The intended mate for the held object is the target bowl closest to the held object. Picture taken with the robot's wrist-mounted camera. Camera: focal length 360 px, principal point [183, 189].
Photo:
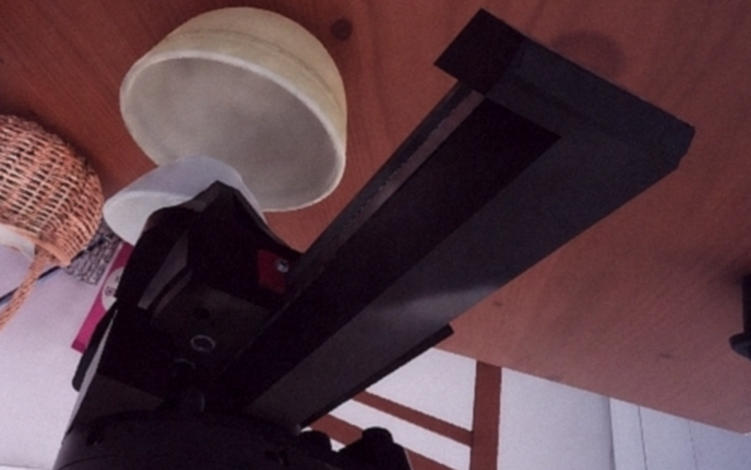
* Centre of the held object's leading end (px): [206, 177]
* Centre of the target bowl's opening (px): [221, 148]
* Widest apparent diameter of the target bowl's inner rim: 225 px
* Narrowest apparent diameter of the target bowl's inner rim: 129 px
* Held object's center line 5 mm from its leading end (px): [204, 185]
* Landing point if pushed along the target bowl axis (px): [212, 164]

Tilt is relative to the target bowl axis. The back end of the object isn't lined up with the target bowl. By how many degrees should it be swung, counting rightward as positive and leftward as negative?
-8°

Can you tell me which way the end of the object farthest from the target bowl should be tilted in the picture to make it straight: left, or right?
Left

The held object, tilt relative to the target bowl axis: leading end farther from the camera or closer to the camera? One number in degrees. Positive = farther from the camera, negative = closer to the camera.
3

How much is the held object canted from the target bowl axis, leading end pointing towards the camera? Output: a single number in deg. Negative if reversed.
-3

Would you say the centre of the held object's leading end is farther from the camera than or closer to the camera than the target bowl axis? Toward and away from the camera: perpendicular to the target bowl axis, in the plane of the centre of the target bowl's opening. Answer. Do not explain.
Farther

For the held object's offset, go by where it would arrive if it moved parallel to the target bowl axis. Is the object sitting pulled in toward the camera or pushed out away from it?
Pushed out away from the camera, 18.1 mm.
